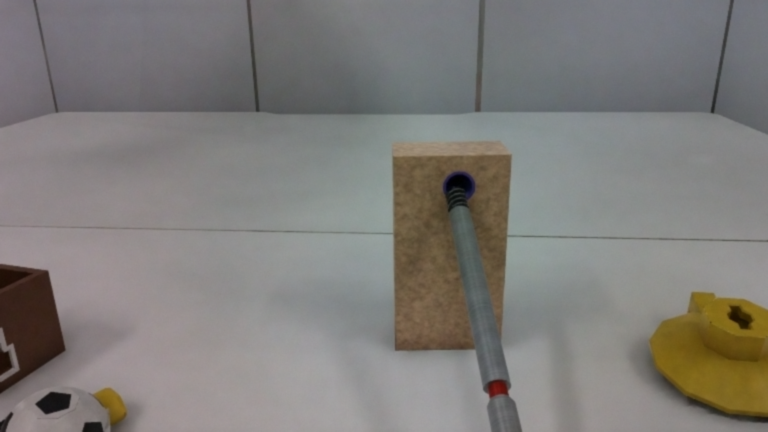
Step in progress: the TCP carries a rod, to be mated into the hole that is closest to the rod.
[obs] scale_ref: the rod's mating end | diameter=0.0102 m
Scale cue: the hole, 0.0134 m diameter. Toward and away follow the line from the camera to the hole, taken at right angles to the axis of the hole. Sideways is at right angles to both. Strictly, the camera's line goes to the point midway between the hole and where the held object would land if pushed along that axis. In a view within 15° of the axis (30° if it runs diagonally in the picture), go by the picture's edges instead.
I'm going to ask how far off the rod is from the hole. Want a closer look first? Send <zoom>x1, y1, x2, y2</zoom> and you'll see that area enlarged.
<zoom>410, 160, 510, 260</zoom>
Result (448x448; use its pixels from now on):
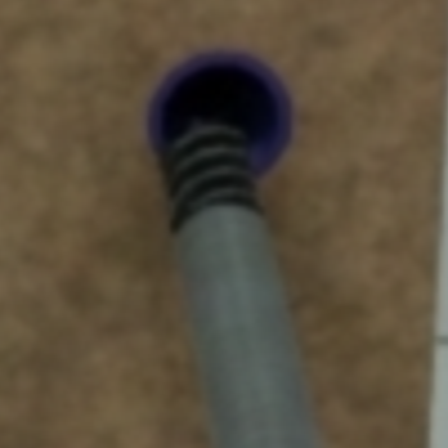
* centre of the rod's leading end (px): (200, 140)
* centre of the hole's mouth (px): (220, 121)
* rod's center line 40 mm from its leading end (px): (254, 391)
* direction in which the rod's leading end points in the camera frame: [-0.05, -0.66, 0.75]
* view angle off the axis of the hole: 18 deg
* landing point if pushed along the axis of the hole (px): (195, 128)
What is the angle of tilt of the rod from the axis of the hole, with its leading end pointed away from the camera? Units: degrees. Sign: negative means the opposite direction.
-22
